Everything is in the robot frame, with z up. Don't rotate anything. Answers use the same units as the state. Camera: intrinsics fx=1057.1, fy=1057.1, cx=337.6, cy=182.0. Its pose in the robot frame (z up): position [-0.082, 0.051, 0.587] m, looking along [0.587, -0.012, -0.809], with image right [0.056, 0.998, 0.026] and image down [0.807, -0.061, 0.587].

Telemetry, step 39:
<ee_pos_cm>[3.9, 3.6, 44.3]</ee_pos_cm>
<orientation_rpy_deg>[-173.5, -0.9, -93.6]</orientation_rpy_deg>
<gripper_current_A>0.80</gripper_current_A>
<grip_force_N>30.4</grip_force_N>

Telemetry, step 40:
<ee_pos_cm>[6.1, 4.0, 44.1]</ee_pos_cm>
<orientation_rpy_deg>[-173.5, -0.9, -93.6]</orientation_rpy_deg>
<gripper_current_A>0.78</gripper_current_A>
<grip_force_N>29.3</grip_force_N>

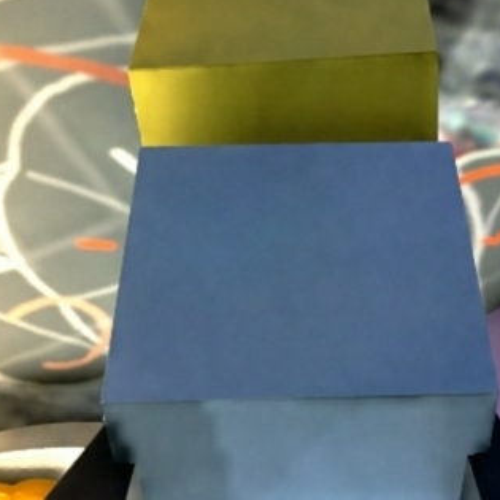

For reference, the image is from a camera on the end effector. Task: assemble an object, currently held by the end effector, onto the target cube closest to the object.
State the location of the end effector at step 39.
[3.9, 3.6, 44.3]
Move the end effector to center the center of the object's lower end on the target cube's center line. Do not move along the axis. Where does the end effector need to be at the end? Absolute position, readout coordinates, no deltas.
[5.2, 4.0, 44.1]
